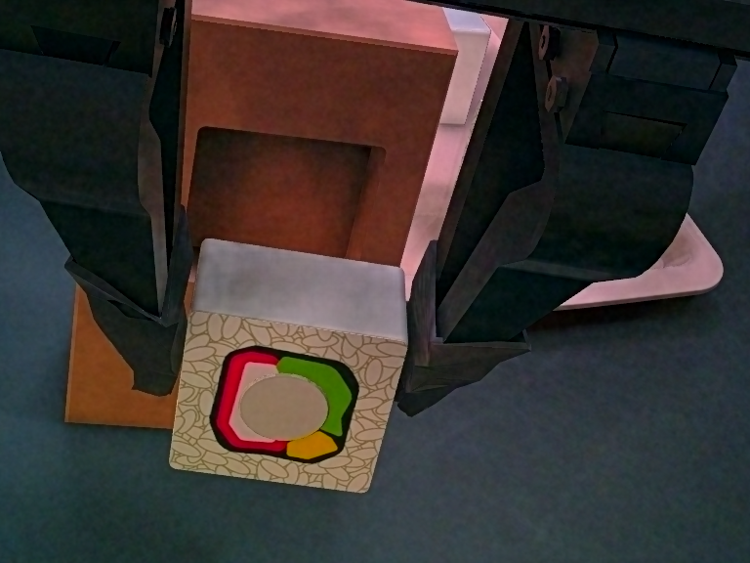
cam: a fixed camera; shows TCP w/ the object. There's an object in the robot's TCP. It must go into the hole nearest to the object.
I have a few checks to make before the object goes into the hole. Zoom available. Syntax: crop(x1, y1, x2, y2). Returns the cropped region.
crop(90, 50, 550, 510)
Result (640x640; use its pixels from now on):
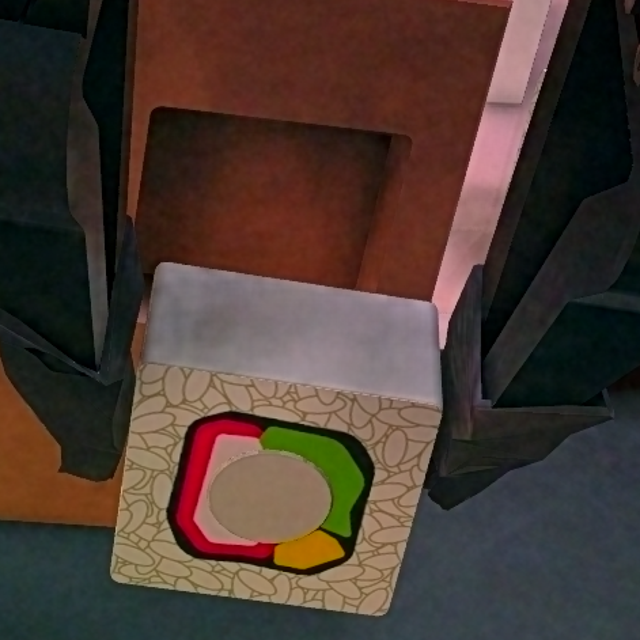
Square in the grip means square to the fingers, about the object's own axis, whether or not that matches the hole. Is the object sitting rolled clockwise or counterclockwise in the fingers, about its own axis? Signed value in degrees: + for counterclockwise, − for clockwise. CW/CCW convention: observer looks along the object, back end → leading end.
0.2
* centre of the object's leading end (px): [278, 389]
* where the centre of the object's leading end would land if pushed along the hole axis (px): [262, 247]
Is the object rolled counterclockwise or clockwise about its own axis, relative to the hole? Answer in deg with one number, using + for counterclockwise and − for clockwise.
0.8
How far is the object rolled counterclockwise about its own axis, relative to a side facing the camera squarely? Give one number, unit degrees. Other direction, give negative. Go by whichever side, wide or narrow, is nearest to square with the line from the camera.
-5.6
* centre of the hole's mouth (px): [263, 230]
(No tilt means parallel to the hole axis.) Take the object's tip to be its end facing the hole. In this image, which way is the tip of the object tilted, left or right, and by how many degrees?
Right, 6.5 degrees
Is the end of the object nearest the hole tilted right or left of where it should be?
right
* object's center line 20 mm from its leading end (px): [270, 488]
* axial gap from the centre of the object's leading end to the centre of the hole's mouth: 34 mm
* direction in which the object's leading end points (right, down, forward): [-0.01, -0.60, 0.80]
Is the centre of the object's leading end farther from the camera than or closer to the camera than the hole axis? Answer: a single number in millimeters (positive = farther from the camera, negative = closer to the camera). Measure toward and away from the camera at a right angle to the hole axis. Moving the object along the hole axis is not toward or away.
3
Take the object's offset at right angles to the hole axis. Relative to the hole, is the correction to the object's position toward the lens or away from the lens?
Toward the lens
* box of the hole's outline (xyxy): [120, 104, 414, 342]
